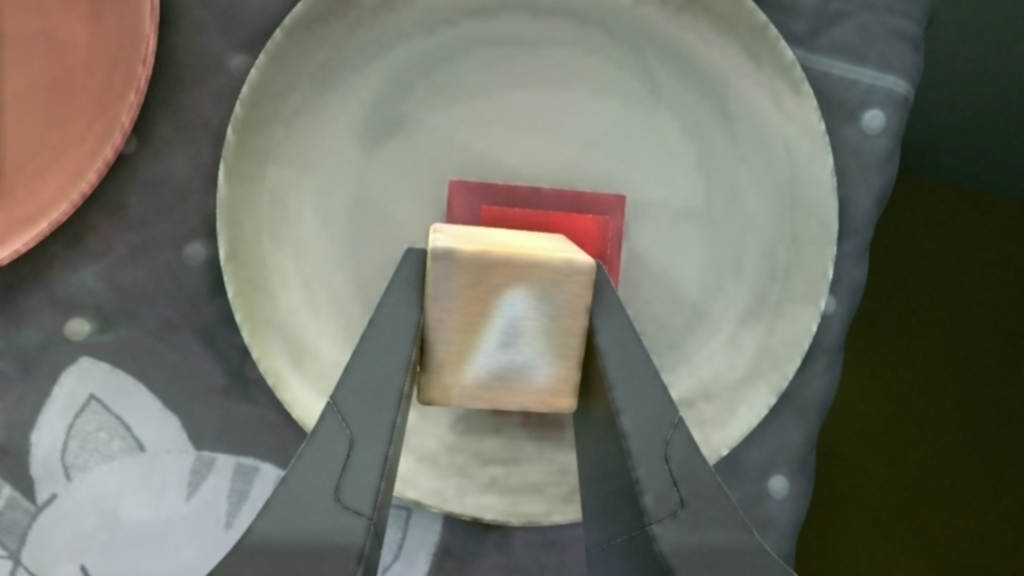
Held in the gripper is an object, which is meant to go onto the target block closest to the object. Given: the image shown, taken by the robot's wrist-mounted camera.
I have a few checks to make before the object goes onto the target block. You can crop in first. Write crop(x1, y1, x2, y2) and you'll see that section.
crop(270, 130, 660, 520)
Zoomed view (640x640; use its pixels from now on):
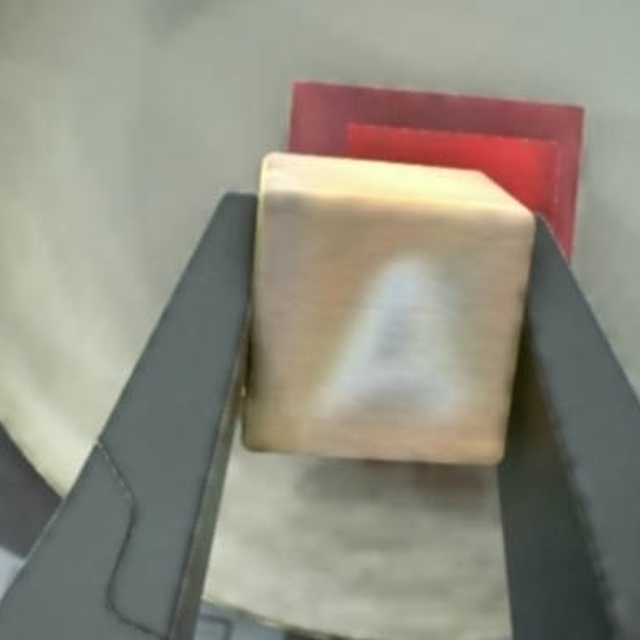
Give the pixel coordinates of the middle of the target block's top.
(446, 239)
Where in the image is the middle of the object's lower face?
(365, 269)
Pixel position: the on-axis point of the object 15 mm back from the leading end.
(375, 299)
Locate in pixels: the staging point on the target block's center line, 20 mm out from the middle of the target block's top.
(460, 241)
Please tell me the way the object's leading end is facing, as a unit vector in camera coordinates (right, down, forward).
[-0.11, -0.24, 0.97]
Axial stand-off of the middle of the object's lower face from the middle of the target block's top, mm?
Can't tell exactly from nearly end-on: probably 0 to 14 mm. A side view would help.
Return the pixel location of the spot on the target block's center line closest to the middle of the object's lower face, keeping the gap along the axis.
(450, 239)
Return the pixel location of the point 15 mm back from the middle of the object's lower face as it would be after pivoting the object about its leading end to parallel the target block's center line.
(366, 273)
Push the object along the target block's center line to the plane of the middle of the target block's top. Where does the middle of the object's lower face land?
(364, 267)
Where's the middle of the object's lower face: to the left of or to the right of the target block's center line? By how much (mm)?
11.4 mm left
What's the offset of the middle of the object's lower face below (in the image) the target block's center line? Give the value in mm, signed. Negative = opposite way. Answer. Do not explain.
+3.9
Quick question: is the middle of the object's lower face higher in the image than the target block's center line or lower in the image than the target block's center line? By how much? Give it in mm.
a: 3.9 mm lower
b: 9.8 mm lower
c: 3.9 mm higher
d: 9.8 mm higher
a
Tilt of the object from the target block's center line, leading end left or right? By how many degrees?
4° left
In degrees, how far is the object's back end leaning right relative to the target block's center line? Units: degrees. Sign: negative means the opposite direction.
+4
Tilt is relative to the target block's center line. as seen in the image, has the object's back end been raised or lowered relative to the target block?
it's been lowered.
